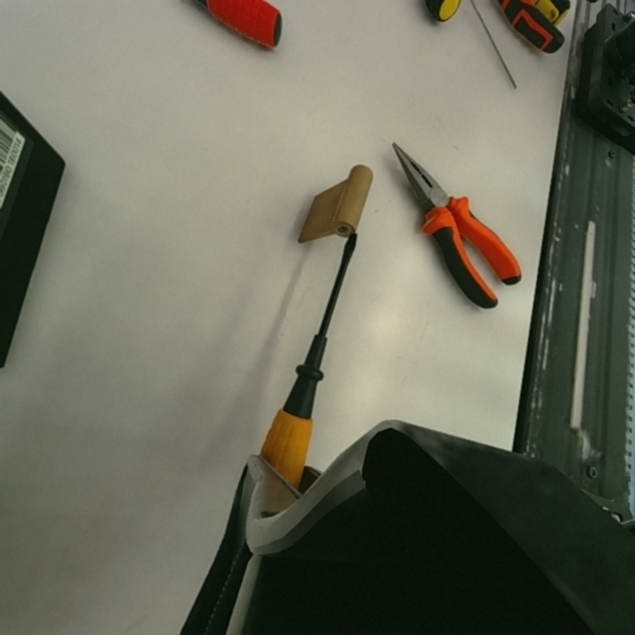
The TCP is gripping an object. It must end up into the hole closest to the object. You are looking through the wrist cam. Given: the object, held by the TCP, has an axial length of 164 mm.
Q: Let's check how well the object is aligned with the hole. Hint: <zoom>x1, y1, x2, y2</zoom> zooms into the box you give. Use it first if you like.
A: <zoom>290, 190, 390, 290</zoom>
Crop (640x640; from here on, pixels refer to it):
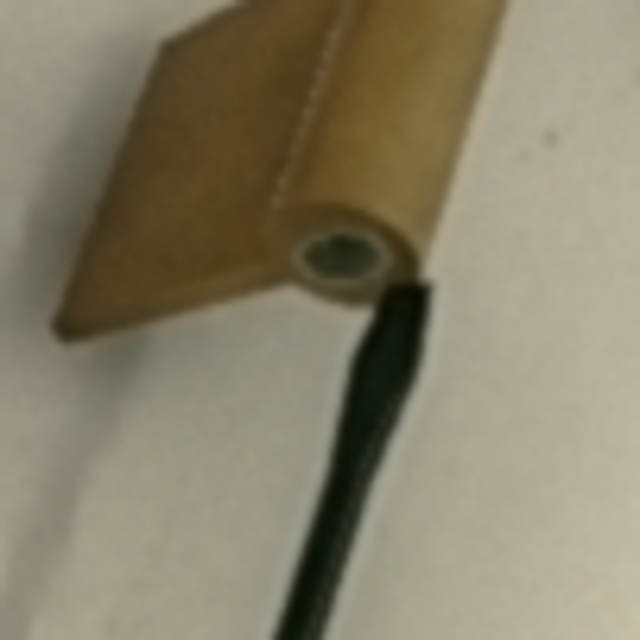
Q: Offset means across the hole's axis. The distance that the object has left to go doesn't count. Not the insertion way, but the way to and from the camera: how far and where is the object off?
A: 1.7 mm too close to the camera
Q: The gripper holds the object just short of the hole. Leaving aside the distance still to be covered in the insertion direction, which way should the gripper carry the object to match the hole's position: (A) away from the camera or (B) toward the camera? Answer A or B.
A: A
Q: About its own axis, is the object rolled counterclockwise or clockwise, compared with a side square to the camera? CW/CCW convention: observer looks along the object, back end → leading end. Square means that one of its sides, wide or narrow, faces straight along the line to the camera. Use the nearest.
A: Counterclockwise
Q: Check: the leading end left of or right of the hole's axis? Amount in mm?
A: 7.2 mm right
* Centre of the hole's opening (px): [342, 257]
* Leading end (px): [411, 284]
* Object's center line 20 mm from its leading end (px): [353, 464]
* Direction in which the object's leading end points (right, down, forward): [0.31, -0.92, 0.24]
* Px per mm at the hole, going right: 10.2
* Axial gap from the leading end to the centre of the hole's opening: 1.7 mm
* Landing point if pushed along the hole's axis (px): [415, 269]
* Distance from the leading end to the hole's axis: 7.4 mm
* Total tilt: 0°
